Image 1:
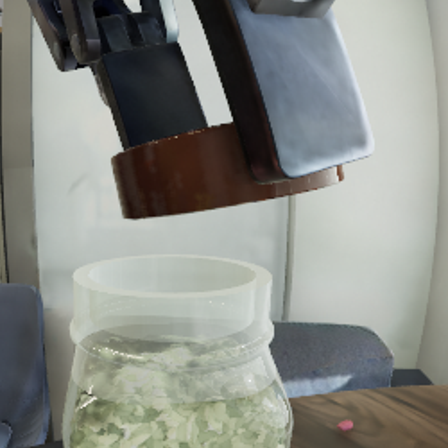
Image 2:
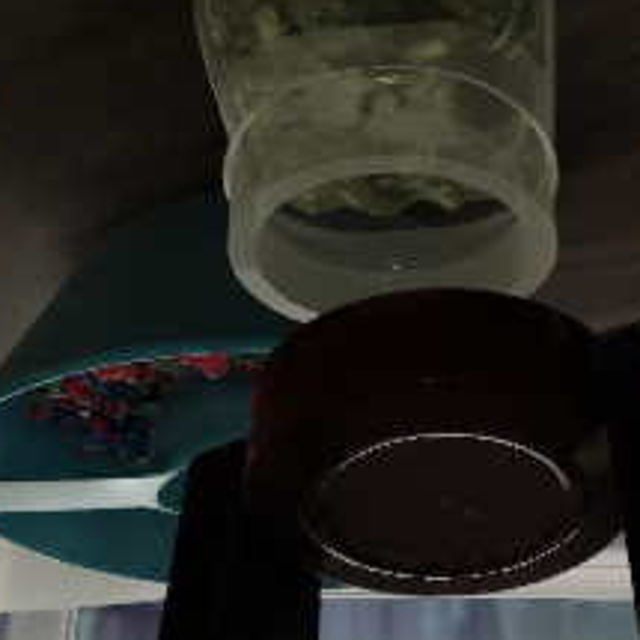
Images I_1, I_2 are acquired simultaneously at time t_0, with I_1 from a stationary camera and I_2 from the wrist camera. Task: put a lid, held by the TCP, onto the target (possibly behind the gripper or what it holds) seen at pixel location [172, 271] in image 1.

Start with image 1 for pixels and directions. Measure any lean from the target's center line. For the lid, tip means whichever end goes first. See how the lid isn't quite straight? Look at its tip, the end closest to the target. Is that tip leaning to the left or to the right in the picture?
Right
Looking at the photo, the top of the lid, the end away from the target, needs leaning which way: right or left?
right
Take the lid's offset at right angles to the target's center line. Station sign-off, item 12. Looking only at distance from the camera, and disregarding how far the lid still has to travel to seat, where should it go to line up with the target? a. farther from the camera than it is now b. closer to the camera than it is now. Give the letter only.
b
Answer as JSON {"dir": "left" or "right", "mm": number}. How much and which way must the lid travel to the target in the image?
{"dir": "left", "mm": 11.7}
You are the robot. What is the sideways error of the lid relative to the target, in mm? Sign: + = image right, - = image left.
+11.7 mm
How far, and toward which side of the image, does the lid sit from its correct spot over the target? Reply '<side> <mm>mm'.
right 11.7mm
